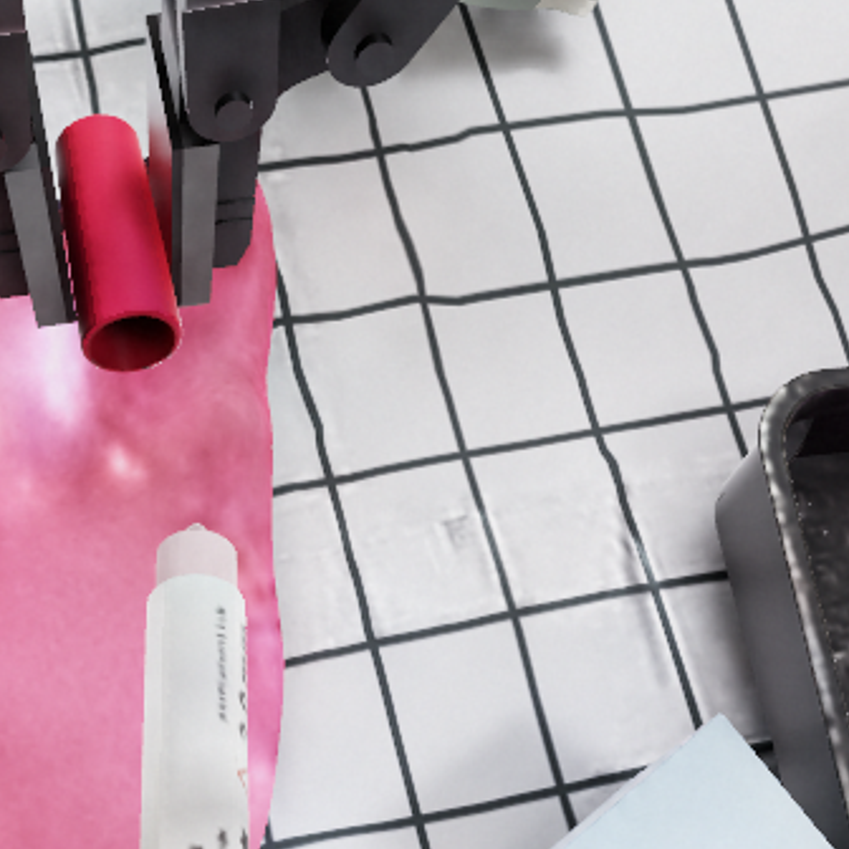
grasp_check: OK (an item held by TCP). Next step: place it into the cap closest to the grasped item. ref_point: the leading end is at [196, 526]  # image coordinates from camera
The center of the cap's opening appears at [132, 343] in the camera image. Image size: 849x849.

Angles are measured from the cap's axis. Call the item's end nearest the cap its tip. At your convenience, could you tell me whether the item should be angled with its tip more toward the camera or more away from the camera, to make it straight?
Toward
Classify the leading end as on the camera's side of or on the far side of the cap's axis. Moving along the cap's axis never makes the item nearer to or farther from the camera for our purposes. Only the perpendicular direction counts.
Far side
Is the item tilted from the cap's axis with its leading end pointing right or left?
Right
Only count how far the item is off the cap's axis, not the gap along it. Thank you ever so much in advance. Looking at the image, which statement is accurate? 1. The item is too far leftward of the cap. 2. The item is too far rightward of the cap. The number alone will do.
2
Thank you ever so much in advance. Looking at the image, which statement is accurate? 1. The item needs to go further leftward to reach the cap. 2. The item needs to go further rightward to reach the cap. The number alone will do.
1
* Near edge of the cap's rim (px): [127, 316]
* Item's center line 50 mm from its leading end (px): [195, 802]
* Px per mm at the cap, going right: 6.3
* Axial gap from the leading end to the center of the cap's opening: 30 mm
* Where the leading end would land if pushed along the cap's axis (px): [164, 357]
